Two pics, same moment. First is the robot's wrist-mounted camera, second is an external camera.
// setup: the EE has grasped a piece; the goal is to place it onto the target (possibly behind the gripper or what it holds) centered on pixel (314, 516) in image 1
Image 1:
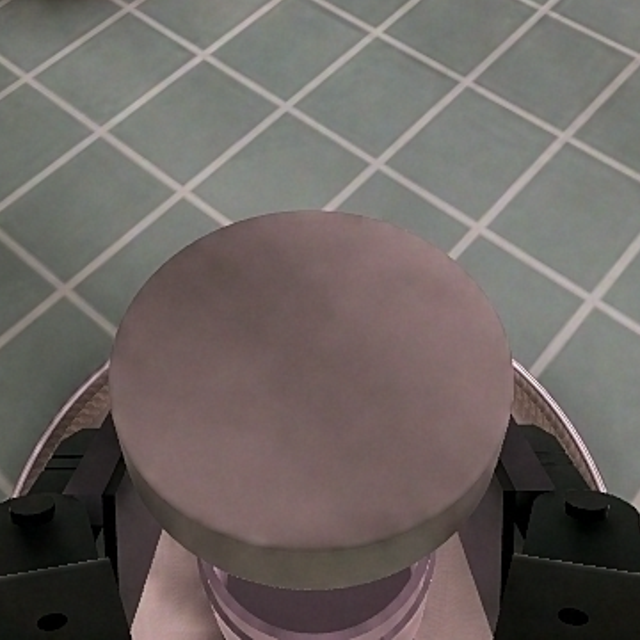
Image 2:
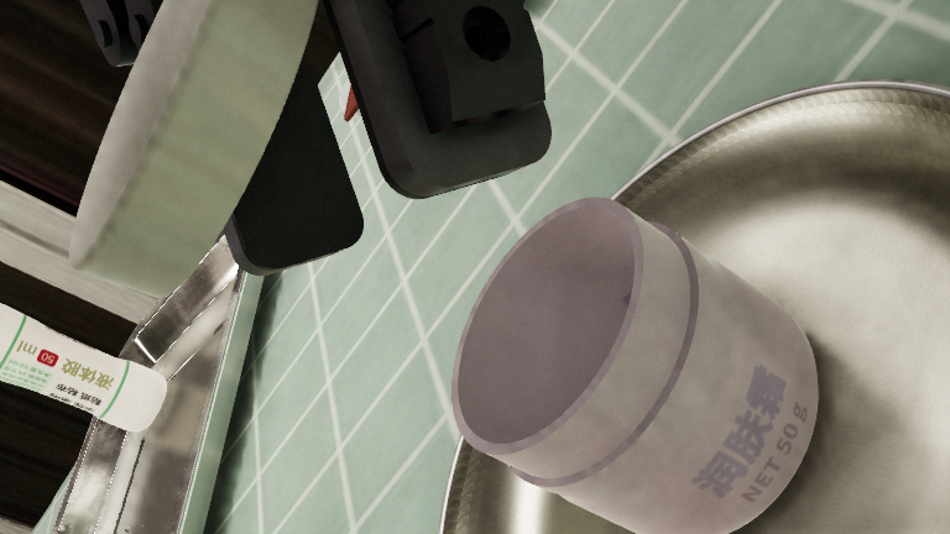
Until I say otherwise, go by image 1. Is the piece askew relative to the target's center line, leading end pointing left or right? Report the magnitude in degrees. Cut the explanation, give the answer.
Left, 1°

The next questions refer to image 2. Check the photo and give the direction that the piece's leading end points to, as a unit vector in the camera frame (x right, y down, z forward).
[0.81, 0.35, 0.46]

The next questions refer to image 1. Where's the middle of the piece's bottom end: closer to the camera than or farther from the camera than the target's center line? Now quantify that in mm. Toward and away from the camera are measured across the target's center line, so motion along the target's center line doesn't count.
Closer, 4.4 mm

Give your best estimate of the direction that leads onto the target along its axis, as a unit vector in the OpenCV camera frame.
[0.03, 0.61, 0.79]

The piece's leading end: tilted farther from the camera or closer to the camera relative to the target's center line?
Closer

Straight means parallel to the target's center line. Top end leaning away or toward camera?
away

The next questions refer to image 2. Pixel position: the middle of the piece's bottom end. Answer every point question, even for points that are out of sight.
(230, 115)

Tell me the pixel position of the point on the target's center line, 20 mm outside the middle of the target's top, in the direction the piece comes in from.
(438, 264)

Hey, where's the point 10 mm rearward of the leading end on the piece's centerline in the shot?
(159, 83)

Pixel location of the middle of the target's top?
(537, 319)

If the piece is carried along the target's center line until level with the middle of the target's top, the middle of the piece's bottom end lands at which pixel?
(543, 295)

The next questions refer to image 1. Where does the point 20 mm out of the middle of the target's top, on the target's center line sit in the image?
(312, 475)

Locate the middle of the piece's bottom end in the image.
(310, 401)

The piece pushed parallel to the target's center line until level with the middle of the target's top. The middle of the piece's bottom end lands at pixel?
(316, 540)

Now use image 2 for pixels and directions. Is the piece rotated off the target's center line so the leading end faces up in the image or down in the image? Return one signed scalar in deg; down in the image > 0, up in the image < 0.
-5
